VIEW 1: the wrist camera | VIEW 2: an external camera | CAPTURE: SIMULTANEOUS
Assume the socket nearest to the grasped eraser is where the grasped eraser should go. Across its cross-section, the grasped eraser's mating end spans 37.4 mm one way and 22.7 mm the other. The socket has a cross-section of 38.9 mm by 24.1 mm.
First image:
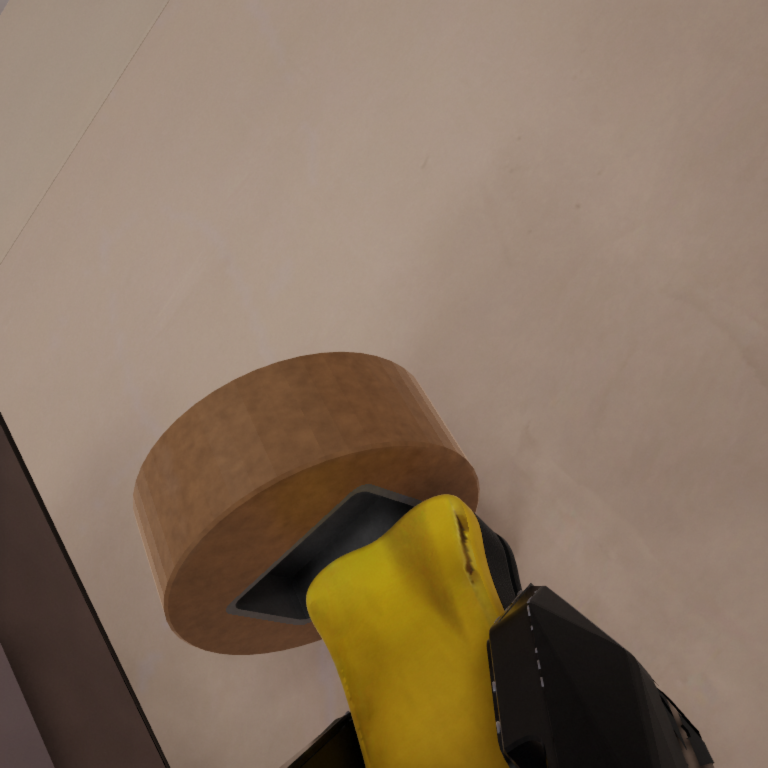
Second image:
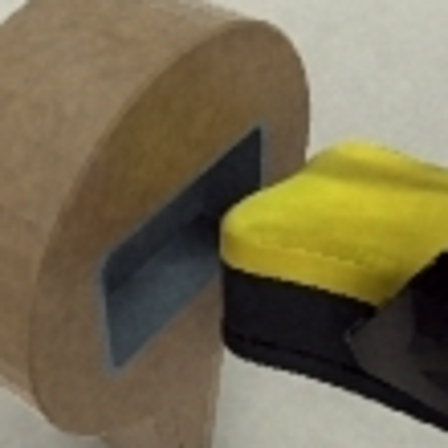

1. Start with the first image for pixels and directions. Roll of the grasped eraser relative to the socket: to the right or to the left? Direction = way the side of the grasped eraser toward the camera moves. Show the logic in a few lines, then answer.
Across its leading end, its midline runs from (337, 595) to (465, 509)
Matched to the socket, that would run from (346, 599) to (457, 504)
So it's rolled about 11° to the right
Answer: right

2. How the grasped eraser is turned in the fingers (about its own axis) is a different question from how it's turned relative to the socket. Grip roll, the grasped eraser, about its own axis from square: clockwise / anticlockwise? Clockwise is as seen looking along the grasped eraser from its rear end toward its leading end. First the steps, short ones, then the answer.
Across its leading end, its midline runs from (337, 595) to (465, 509)
Square in the fingers, that would run from (339, 596) to (463, 508)
So it's rolled about 3° clockwise
Answer: clockwise

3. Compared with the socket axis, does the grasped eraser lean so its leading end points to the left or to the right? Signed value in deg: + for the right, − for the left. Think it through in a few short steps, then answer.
Leading end at (400, 553)
30 mm back along its center line: (451, 684)
If it were straight, that would be at (470, 687)
The difference has a component of 16.3 px to the left
At about 5.68 px/mm, that's 16.3 / 5.68 = 2.9 mm
Its rear end leans asin(2.9 / 30) = 6° that way, so its leading end points to the right
Answer: 6

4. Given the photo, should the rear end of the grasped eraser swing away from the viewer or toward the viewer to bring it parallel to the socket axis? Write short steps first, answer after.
If it were straight, the grasped eraser would be seen about 63° from end-on
It's seen about 54° from end-on
Its rear end leans 63 - 54 = 9° toward the viewer, so its leading end points away from the viewer
Answer: away

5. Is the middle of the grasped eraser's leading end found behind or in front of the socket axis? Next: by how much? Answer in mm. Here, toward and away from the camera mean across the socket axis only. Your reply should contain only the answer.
in front, 2.8 mm

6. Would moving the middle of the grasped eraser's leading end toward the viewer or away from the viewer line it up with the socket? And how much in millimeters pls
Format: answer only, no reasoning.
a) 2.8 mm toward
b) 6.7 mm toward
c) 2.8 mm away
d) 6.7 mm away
c

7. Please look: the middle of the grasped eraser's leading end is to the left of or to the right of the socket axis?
right
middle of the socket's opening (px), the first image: (332, 559)
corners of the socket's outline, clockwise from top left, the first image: (228, 608), (360, 487), (431, 512), (307, 620)
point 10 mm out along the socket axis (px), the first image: (351, 600)
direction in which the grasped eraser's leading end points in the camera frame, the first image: [-0.29, -0.62, 0.73]
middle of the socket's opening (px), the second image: (188, 247)
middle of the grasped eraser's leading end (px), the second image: (272, 237)
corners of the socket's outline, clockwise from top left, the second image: (98, 264), (264, 120), (257, 233), (113, 373)
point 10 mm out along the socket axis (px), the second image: (241, 274)
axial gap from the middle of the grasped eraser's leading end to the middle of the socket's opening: 7.2 mm
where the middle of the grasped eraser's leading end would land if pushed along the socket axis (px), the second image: (236, 219)
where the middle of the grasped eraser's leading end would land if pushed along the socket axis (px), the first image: (385, 524)
